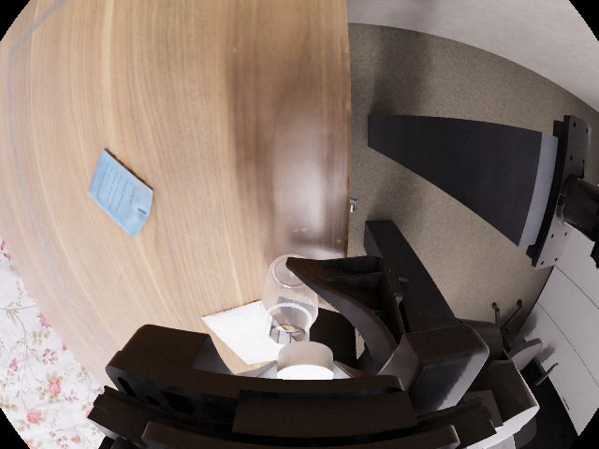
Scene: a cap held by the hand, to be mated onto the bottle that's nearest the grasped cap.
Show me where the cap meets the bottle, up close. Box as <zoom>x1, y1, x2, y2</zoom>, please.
<zoom>210, 260, 350, 400</zoom>
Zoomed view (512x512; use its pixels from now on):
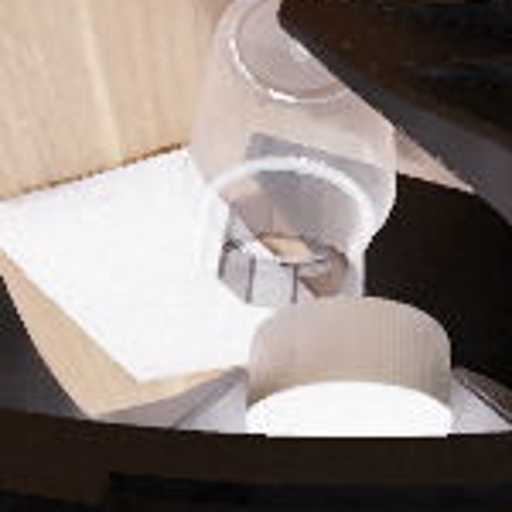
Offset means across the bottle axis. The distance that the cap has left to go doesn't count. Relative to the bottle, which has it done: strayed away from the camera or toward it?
away
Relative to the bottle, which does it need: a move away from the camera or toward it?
toward
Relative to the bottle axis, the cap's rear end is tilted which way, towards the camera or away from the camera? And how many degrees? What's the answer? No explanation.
away, 2°
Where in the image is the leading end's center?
(349, 350)
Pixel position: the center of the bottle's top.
(280, 275)
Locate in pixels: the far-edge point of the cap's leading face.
(343, 396)
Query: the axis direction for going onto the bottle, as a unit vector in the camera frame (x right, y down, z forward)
[0.04, -0.43, 0.90]
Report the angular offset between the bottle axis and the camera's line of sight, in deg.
52°
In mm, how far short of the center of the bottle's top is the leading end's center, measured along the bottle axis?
14.4 mm
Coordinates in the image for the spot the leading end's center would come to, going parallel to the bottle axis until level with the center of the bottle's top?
(350, 291)
